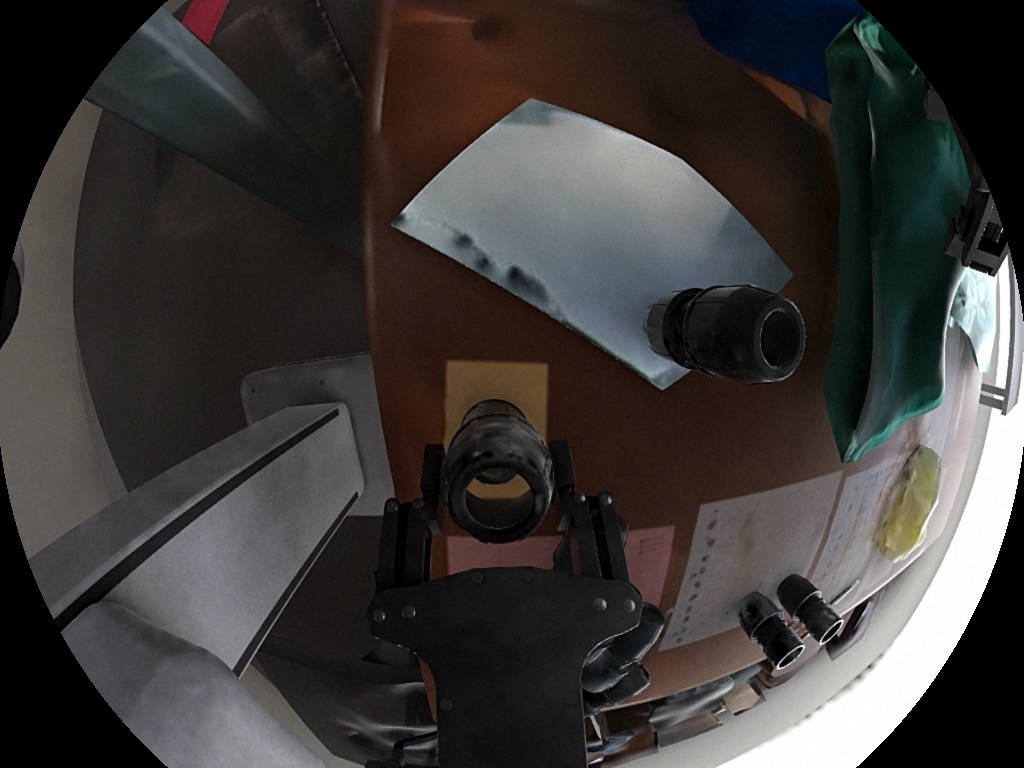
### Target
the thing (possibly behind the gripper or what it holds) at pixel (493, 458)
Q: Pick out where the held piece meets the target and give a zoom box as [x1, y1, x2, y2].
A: [400, 350, 600, 550]
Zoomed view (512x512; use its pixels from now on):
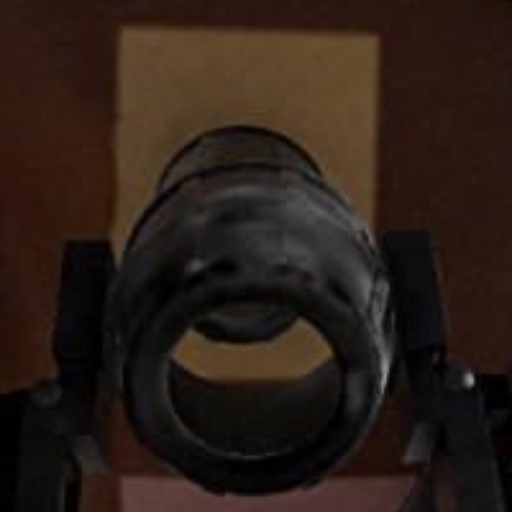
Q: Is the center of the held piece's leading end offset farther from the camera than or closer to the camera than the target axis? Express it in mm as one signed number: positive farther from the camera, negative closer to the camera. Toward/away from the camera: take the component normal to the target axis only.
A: -12.1
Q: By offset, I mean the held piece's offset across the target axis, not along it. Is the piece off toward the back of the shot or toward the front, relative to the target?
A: Toward the front
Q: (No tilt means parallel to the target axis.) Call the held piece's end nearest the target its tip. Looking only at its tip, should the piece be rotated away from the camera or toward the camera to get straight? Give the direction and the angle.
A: Toward the camera, 6°
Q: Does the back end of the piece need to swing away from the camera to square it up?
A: Yes
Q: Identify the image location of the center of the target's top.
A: x=240, y=277
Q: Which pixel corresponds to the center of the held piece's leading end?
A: x=250, y=286
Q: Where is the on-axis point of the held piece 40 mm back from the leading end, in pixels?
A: x=252, y=372
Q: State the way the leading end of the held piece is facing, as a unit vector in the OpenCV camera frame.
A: [-0.04, -0.08, 1.00]
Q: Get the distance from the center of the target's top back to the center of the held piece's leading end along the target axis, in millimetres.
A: 32.7 mm
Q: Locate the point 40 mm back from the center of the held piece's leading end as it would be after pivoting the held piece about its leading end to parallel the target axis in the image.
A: x=250, y=400
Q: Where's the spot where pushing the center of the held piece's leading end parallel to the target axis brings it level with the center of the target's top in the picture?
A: x=250, y=225
